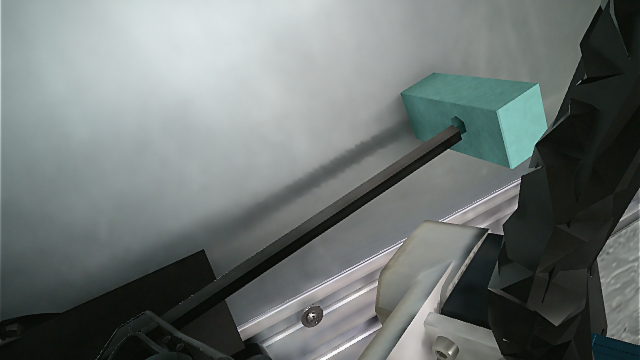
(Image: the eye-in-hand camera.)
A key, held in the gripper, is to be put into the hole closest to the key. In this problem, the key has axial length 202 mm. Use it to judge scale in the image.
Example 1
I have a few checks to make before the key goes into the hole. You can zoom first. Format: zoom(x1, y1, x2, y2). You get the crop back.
zoom(380, 80, 500, 200)
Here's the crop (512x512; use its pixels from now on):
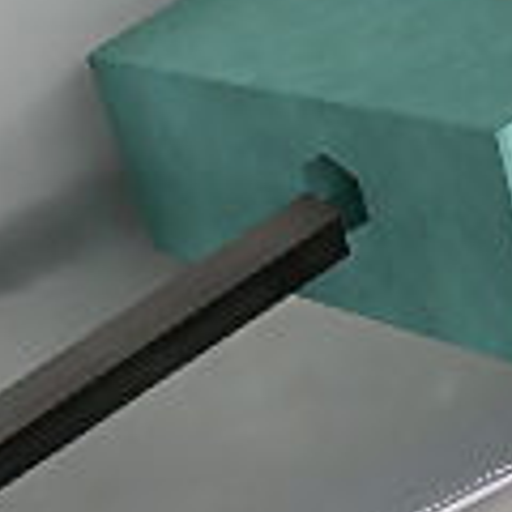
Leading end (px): (319, 228)
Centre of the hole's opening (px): (335, 193)
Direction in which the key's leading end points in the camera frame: [0.82, -0.52, 0.25]
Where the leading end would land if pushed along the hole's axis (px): (354, 205)
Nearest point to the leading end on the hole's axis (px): (301, 216)
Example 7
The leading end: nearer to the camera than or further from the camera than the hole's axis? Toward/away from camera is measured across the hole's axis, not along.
Nearer
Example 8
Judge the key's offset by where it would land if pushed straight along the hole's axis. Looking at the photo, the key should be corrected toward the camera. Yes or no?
No
